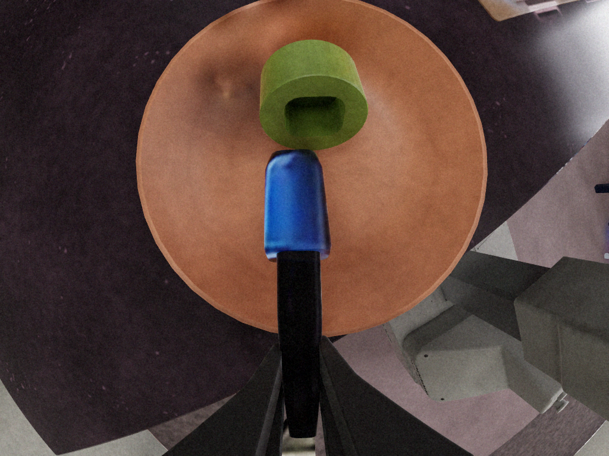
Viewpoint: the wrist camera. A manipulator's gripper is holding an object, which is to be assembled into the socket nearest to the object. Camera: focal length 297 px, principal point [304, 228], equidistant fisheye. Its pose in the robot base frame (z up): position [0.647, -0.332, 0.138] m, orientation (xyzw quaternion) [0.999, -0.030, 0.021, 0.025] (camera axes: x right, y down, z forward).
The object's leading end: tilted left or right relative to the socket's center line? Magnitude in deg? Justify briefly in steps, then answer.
Leading end at [293, 158]
50 mm back along its center line: [299, 273]
If it were straight, that would be at [300, 270]
The difference has a component of 2.3 px left
At about 2.7 px/mm, that's 2.3 / 2.7 = 0.9 mm
Its tail end leans asin(0.9 / 50) = 1° that way, so its leading end points right
Final answer: right, 1°
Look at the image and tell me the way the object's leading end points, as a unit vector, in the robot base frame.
[0.01, 0.94, -0.35]
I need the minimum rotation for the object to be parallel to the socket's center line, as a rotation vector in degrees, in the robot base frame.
[-6, 0, 0]
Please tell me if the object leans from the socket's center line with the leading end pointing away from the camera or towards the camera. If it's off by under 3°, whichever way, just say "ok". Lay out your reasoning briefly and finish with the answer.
Leading end at [293, 158]
50 mm back along its center line: [299, 273]
If it were straight, that would be at [300, 270]
The difference has a component of 3.7 px away from the camera
At about 0.72 px/mm, that's 3.7 / 0.72 = 5.1 mm
Its tail end leans asin(5.1 / 50) = 6° that way, so its leading end points towards the camera
Final answer: towards
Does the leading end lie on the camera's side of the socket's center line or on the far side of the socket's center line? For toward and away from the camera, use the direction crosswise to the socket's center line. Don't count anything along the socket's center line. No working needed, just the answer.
far side
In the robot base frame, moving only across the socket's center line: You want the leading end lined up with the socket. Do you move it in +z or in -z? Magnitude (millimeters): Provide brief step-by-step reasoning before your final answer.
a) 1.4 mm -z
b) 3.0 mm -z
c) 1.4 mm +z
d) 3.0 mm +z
Move right ≈ 11.4 mm, along [1.00, 0.03, 0.07]
Move away from the camera ≈ -2.5 mm, along [0.07, -0.44, -0.89]
z: 11.4 × 0.07 + -2.5 × -0.89 = 3.0 mm
Final answer: d
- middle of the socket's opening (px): [314, 117]
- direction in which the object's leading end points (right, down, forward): [-0.06, -0.95, 0.30]
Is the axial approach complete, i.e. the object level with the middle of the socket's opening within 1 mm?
no
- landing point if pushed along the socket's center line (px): [290, 123]
